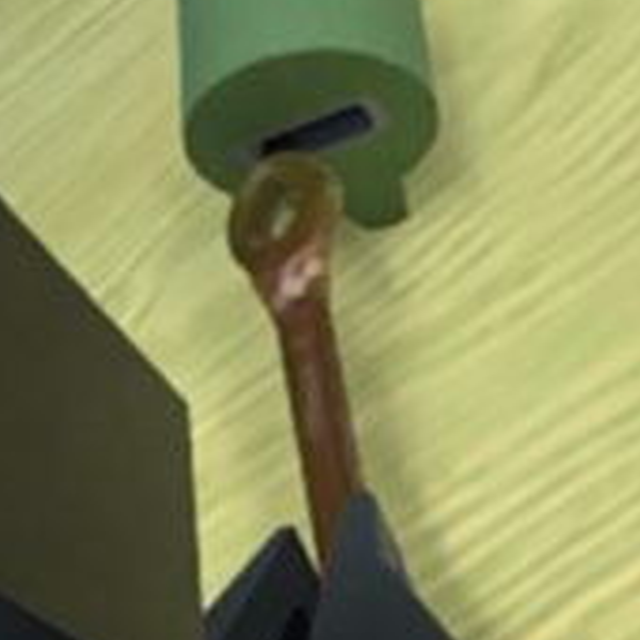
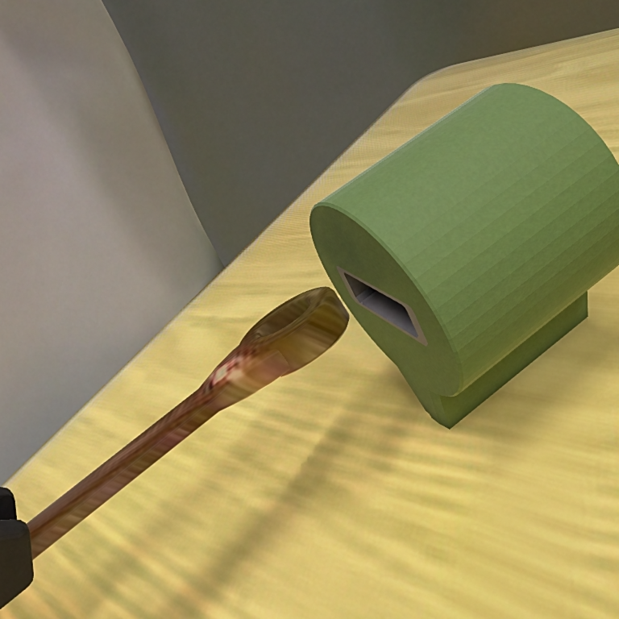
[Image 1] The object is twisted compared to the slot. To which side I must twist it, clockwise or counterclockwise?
Clockwise

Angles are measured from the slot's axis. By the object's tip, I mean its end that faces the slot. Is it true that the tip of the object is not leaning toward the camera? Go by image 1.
Yes

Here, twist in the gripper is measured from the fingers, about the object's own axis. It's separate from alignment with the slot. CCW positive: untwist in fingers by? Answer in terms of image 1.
-23°

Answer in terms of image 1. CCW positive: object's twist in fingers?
+23°

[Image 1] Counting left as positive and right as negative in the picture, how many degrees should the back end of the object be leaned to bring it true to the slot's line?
5°

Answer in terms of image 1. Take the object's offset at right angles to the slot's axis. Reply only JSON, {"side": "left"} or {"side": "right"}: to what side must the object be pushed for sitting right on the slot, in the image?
{"side": "right"}

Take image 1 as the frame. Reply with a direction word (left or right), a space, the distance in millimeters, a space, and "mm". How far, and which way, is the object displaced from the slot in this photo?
left 9 mm
